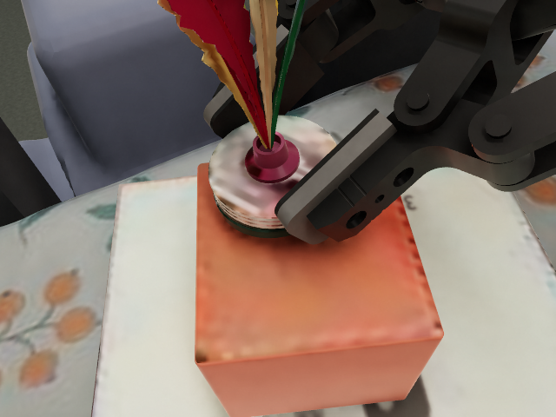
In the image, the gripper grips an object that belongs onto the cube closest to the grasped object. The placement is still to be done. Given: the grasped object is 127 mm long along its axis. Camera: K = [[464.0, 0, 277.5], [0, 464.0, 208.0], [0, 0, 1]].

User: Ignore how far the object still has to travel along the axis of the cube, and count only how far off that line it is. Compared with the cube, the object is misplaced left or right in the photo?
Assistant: Left
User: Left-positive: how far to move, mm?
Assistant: -8 mm
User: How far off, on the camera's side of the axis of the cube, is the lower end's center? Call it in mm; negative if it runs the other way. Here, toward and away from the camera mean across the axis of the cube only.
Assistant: -16
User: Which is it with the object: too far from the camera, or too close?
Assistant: Too far from the camera, 16 mm.
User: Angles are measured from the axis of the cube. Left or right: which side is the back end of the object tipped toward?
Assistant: Left
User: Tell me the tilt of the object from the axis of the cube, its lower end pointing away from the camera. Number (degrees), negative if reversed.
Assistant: 2
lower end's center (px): (275, 186)
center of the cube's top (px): (303, 236)
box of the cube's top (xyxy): [193, 140, 447, 364]
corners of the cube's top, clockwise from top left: (196, 161), (384, 140), (447, 336), (193, 364)
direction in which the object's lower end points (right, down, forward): [0.13, 0.56, 0.82]
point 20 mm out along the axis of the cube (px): (302, 197)
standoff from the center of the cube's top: 6 mm
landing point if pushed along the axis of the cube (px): (276, 198)
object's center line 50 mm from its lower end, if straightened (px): (261, 54)
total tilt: 4°
